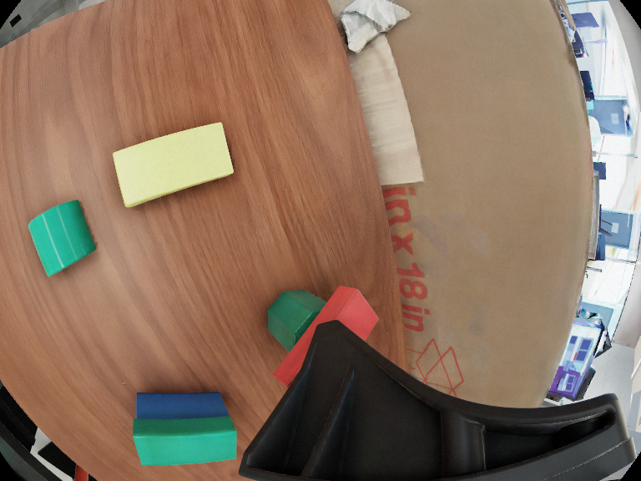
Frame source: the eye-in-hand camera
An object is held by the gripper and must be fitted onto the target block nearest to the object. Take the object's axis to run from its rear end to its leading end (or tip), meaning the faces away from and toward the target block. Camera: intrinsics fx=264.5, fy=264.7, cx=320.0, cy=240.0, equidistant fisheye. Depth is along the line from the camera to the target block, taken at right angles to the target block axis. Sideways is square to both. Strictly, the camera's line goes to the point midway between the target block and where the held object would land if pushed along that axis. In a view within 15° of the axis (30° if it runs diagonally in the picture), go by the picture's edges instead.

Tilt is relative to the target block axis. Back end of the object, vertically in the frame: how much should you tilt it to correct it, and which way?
9°, down
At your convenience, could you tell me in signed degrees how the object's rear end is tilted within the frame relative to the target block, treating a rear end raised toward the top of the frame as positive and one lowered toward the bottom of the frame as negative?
+9°
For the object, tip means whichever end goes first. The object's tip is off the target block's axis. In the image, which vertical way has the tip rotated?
Down
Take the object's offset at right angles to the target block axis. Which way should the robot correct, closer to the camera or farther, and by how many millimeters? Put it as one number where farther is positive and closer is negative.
+6 mm
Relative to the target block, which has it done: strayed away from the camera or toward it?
toward
